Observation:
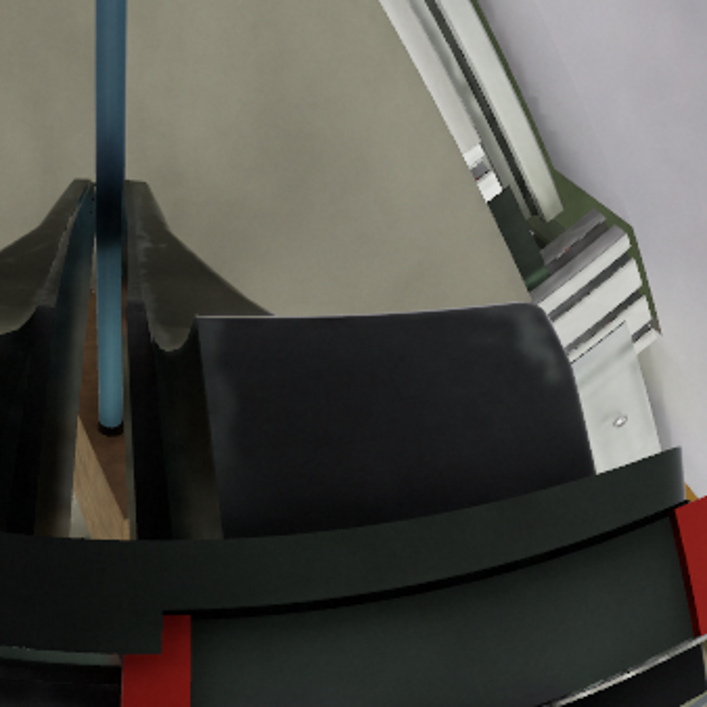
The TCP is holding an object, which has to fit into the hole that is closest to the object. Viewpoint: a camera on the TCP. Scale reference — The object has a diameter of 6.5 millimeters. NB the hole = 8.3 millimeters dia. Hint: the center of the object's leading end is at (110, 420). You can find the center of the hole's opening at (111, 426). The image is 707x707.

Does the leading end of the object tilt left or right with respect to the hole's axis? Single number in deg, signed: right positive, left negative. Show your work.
Leading end at (110, 420)
50 mm back along its center line: (110, 305)
If it were straight, that would be at (112, 280)
The difference has a component of 1.6 px left
At about 4.12 px/mm, that's 1.6 / 4.12 = 0.4 mm
Its back end leans asin(0.4 / 50) = 0° that way
Final answer: 0
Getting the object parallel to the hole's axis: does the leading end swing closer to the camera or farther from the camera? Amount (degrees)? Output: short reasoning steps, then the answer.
Leading end at (110, 420)
50 mm back along its center line: (110, 305)
If it were straight, that would be at (112, 280)
The difference has a component of 21.9 px closer to the camera
At about 2.24 px/mm, that's 21.9 / 2.24 = 9.8 mm
Its back end leans asin(9.8 / 50) = 11° that way, so its leading end points farther from the camera
Final answer: closer, 11°
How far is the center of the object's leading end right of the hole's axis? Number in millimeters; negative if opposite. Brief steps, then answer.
Leading end at (110, 420), hole at (111, 426)
Gap along the axis ≈ 2.8 mm
Pushed straight in, it lands at (110, 426)
Its miss has a component of 0.6 px left
Scale that way ≈ 3.51 px/mm
Offset = 0.6 / 3.51 = 0.2 mm
Final answer: -0.2
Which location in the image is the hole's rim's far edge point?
(111, 417)
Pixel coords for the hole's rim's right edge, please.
(126, 426)
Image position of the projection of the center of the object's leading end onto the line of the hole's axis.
(111, 420)
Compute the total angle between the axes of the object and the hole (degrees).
11°
